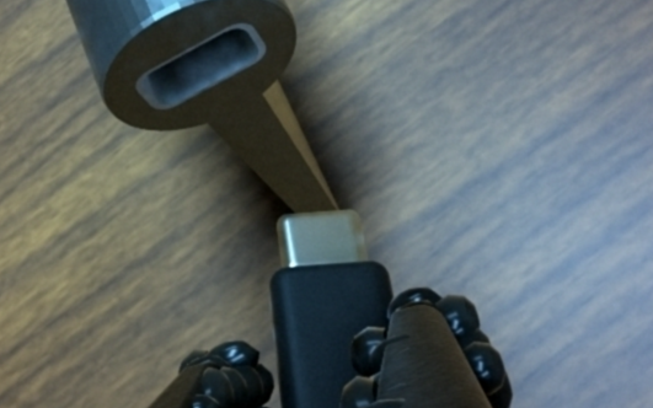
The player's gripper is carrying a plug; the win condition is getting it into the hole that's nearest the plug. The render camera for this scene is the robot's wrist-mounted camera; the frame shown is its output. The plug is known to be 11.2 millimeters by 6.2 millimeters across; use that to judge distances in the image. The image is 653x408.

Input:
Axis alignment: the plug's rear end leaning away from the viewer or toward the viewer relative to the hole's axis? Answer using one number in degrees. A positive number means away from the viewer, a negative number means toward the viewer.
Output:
-14

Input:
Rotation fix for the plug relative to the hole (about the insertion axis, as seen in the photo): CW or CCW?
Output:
CCW

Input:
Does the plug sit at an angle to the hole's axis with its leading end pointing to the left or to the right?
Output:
Right

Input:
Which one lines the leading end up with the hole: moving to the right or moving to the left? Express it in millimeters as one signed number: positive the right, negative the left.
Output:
-5

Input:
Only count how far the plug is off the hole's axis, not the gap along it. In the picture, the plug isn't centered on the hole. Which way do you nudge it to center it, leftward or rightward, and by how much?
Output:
Leftward, 5 mm

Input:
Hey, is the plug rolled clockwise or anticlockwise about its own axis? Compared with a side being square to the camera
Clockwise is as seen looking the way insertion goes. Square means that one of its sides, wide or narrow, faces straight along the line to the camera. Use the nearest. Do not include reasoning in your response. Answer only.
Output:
Clockwise

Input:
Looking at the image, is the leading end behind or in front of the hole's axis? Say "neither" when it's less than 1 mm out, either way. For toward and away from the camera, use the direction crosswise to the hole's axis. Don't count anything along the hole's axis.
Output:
Behind
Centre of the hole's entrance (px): [201, 67]
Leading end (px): [317, 215]
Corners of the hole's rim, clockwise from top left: [136, 80], [241, 22], [263, 55], [163, 109]
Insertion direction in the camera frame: [-0.32, -0.80, 0.50]
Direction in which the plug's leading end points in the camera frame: [-0.05, -0.74, 0.67]
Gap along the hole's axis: 18 mm
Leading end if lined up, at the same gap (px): [262, 210]
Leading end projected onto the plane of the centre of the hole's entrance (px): [254, 77]
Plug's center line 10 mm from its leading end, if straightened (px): [356, 302]
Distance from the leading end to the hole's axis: 7 mm
